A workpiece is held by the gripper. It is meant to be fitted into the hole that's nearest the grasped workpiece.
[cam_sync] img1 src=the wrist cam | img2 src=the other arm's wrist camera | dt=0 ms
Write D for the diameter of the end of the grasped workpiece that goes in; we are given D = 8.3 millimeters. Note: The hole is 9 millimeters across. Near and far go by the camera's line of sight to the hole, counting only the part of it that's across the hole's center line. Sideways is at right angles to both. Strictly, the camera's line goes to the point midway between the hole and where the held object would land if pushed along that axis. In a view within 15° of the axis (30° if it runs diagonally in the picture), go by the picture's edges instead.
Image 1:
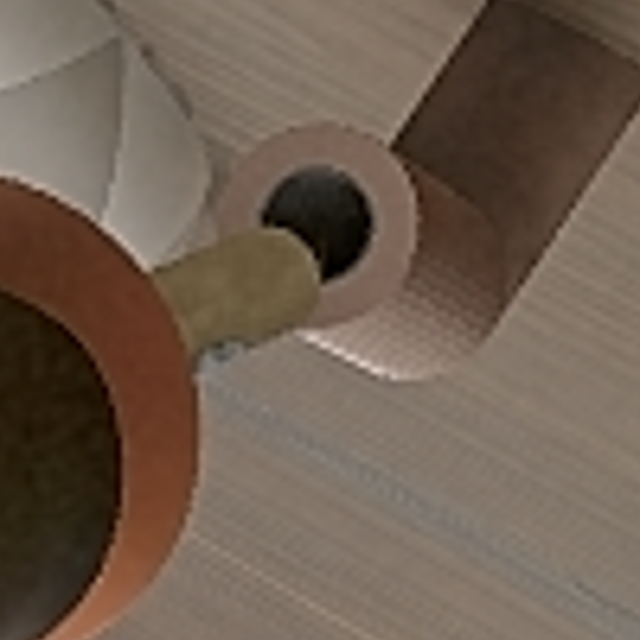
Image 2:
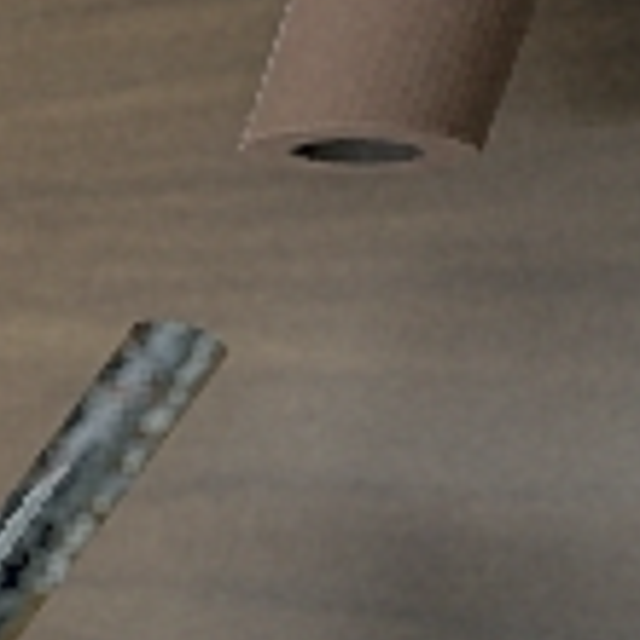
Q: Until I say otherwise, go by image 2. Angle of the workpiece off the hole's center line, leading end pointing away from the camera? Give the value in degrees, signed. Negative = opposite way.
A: 15
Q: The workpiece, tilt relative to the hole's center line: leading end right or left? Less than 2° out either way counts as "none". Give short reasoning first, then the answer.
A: Leading end at (180,339)
20 mm back along its center line: (68,491)
If it were straight, that would be at (119,513)
The difference has a component of 54.3 px left
At about 12.14 px/mm, that's 54.3 / 12.14 = 4.5 mm
Its tail end leans asin(4.5 / 20) = 13° that way, so its leading end points right
So: Right
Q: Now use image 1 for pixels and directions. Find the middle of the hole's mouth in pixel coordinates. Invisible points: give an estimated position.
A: (316,225)
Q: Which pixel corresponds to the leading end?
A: (269,280)
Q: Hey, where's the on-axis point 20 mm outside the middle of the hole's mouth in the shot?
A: (245,183)
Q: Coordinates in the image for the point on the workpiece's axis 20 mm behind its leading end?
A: (161,328)
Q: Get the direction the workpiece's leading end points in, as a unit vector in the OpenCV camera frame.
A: [0.44, -0.12, 0.89]
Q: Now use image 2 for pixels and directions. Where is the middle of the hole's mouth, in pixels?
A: (354,152)
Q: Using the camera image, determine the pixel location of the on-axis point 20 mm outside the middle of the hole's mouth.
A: (287,338)
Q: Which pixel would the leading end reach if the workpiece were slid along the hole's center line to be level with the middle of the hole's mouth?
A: (248,145)
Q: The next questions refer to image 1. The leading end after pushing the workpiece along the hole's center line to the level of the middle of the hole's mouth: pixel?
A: (343,319)
